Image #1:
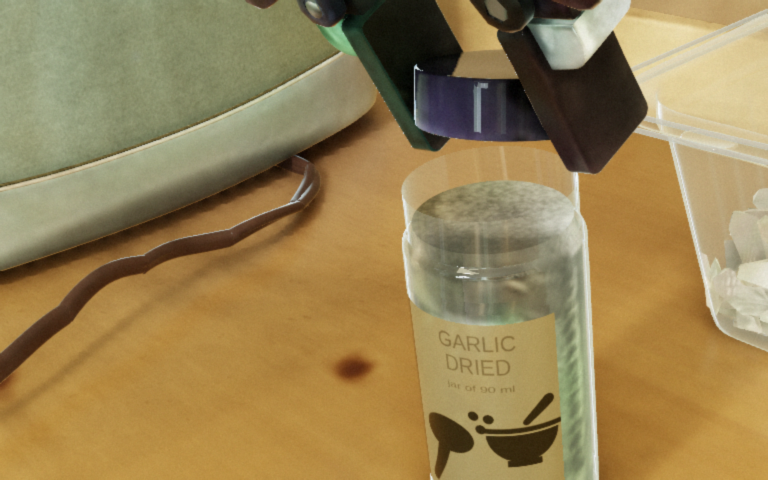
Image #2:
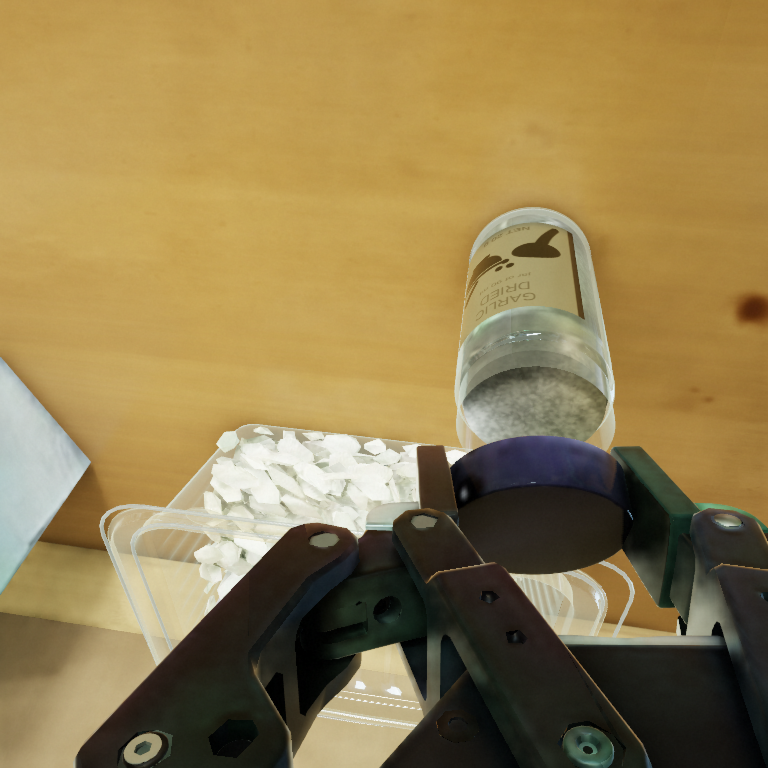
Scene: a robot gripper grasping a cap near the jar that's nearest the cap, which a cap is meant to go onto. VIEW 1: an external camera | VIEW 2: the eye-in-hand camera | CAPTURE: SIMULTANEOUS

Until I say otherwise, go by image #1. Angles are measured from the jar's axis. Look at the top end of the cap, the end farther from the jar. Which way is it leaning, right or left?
Right

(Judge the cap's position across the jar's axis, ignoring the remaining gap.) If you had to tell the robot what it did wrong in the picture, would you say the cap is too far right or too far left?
I'd say it's too far right.

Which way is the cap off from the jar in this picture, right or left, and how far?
Right, 6.7 mm

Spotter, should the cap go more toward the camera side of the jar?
Yes

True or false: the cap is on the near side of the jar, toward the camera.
False

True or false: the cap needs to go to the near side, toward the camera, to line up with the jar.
True

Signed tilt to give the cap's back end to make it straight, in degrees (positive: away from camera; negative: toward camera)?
-11°

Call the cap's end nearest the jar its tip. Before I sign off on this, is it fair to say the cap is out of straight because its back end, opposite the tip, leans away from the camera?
Yes

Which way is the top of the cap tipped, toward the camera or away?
away
